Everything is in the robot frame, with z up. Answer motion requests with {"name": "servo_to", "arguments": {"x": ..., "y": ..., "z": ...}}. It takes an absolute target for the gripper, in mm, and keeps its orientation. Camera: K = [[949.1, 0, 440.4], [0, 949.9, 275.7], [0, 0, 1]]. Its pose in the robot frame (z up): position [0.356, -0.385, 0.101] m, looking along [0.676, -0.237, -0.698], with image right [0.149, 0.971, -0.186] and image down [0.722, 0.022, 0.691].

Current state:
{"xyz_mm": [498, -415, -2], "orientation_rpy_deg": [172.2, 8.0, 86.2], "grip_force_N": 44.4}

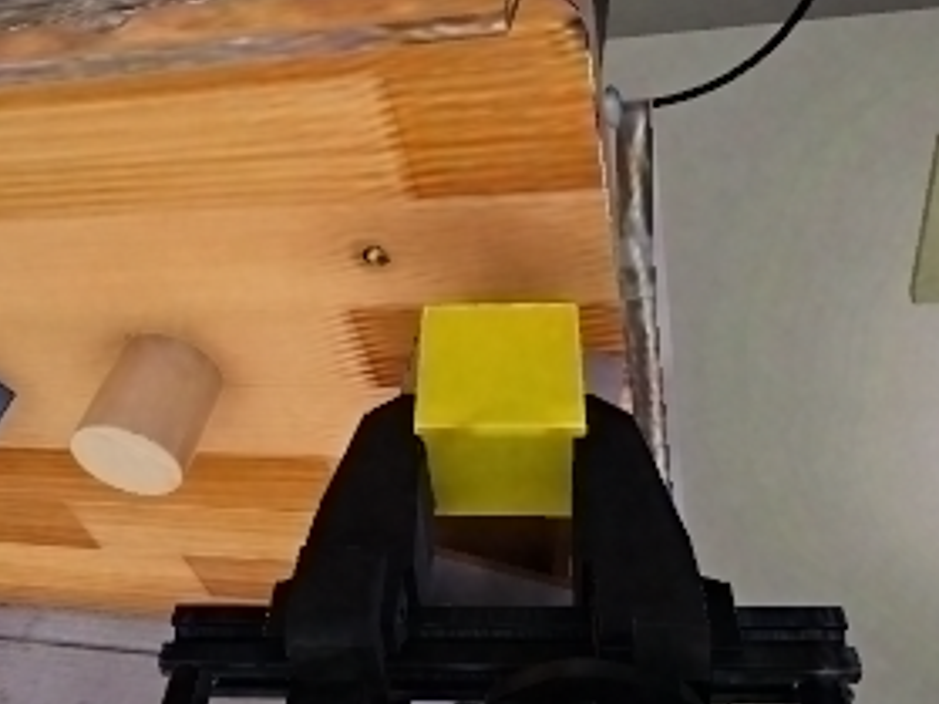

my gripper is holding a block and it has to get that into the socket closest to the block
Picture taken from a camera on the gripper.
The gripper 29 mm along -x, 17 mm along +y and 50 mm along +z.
{"name": "servo_to", "arguments": {"x": 469, "y": -398, "z": 48}}
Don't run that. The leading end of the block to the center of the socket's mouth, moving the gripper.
{"name": "servo_to", "arguments": {"x": 503, "y": -416, "z": 2}}
